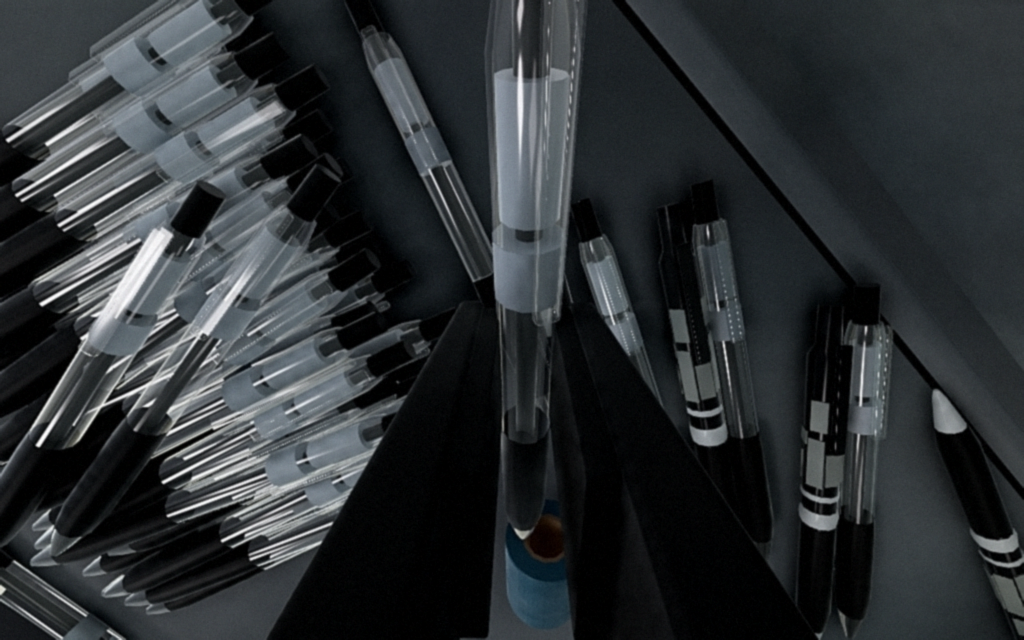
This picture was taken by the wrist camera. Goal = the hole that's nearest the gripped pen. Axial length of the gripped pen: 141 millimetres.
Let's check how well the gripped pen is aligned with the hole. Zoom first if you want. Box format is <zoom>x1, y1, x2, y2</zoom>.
<zoom>440, 440, 600, 600</zoom>
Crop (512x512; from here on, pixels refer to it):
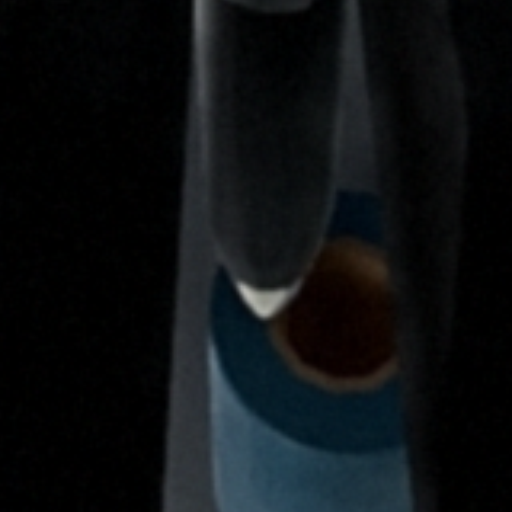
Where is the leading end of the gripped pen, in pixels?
(266, 305)
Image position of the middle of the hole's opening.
(342, 311)
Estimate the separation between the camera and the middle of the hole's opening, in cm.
14.4 cm
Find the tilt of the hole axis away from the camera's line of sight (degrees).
28°
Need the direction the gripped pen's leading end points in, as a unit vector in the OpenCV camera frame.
[0.01, 0.75, 0.66]
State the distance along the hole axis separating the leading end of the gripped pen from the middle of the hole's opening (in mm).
1.6 mm
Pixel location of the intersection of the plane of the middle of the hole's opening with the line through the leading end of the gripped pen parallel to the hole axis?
(266, 313)
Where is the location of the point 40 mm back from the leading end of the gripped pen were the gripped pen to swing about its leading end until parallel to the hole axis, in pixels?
(271, 33)
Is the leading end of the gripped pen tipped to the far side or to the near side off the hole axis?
Far side
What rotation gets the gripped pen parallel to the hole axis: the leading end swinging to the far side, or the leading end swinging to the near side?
Near side
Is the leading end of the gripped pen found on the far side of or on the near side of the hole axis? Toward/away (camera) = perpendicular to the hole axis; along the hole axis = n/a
Near side
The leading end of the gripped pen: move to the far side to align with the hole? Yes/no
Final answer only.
Yes
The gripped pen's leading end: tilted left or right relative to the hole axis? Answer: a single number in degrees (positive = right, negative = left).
0
